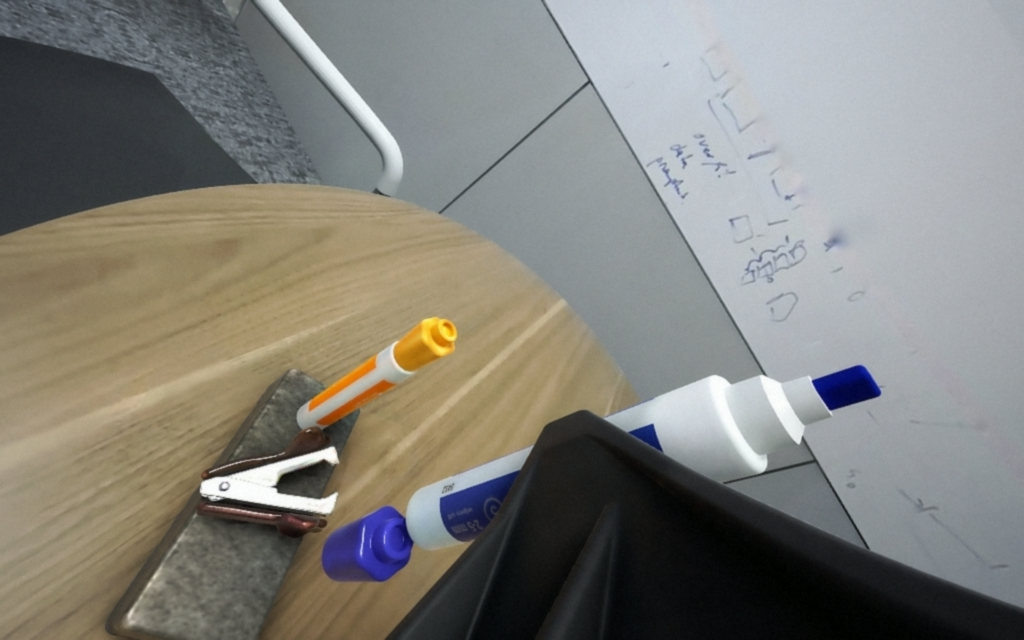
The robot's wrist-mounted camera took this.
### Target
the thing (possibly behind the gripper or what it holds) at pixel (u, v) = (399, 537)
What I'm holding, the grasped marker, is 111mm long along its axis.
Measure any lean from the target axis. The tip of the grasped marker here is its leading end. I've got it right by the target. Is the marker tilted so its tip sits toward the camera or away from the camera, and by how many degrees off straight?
Tip away from the camera, 4°
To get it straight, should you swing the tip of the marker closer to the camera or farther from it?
closer
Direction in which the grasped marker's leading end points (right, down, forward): [-0.71, 0.45, 0.54]
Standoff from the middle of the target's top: 4 mm
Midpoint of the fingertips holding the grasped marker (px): (592, 444)
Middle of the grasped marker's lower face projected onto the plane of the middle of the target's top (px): (422, 519)
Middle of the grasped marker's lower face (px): (430, 517)
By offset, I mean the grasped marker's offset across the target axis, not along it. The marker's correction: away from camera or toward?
Toward the camera.
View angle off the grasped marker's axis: 36°
